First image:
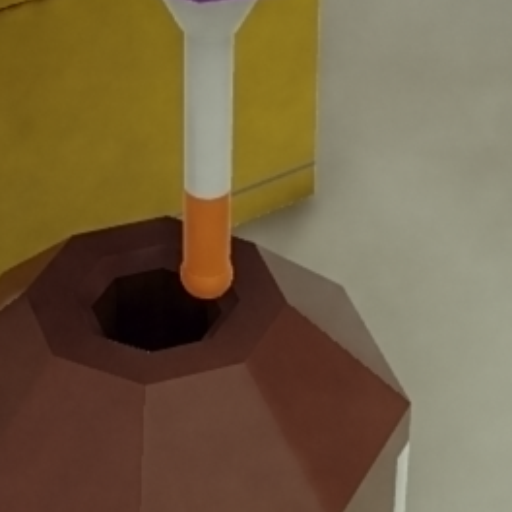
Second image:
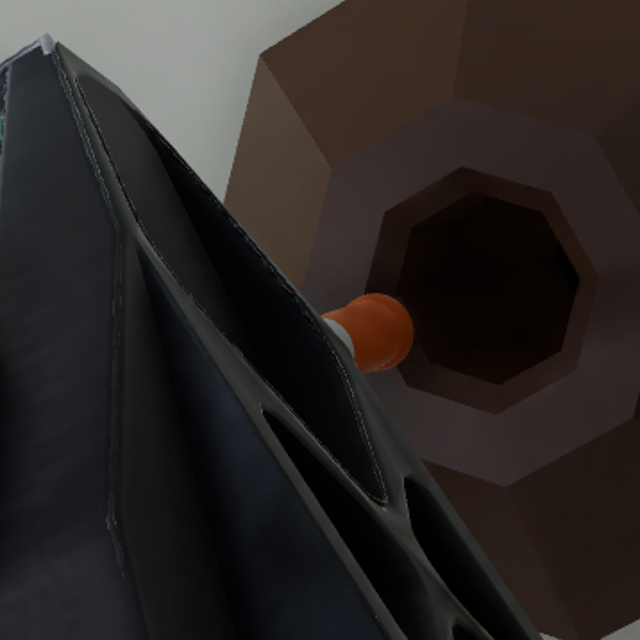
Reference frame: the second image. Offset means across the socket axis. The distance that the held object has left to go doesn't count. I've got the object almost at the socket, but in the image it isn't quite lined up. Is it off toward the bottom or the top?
bottom
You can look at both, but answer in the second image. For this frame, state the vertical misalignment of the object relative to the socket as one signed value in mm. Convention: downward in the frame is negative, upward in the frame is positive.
-0.7 mm
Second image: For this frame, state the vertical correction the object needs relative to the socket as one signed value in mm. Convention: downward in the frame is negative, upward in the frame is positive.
+0.7 mm
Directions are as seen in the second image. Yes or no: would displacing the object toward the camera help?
Yes
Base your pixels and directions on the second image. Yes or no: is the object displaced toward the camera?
No
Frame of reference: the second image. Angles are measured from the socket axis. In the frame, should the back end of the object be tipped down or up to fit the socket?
up
